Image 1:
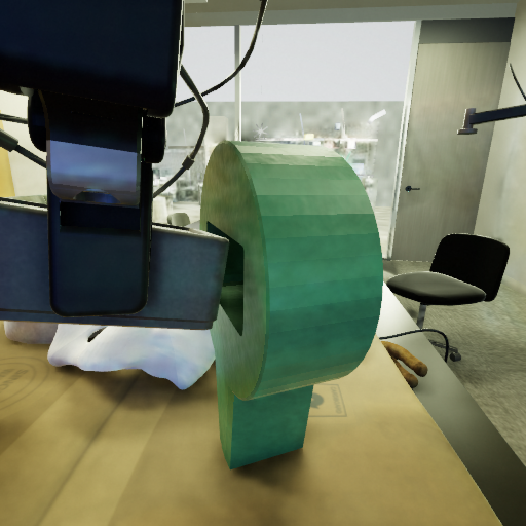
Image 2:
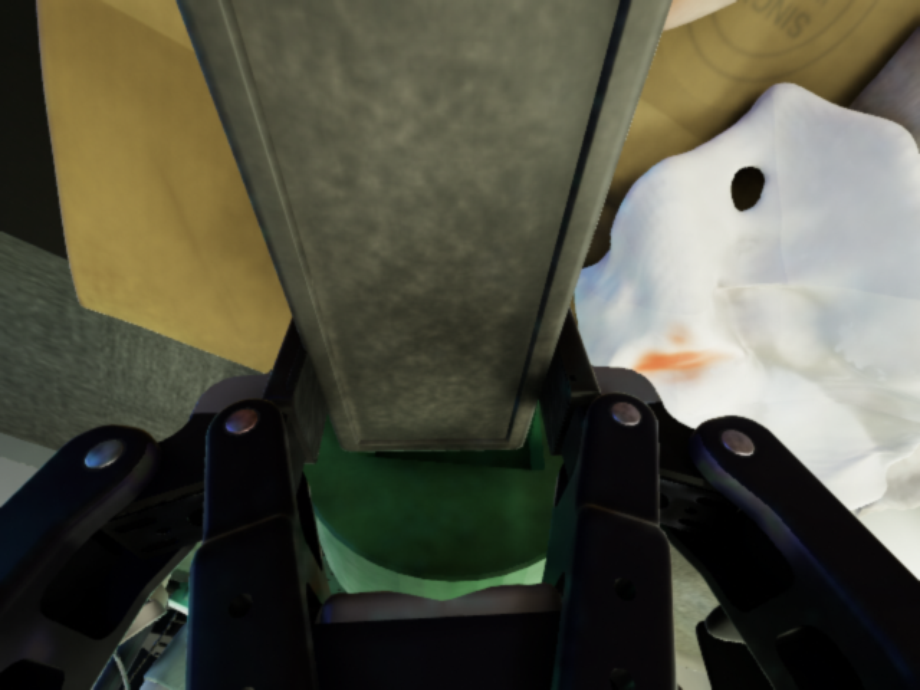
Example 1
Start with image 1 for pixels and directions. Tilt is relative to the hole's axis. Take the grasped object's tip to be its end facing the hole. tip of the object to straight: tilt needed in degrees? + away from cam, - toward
-2°
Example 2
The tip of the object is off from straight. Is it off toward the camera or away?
away
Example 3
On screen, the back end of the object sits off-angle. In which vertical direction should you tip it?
Down
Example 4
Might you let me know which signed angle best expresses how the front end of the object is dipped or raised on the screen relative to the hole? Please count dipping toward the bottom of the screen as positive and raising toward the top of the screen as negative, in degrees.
+11°
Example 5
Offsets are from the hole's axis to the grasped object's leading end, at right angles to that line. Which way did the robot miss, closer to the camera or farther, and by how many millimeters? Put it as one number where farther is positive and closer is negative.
-7.1 mm
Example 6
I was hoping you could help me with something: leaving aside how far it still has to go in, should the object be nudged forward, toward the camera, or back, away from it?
back
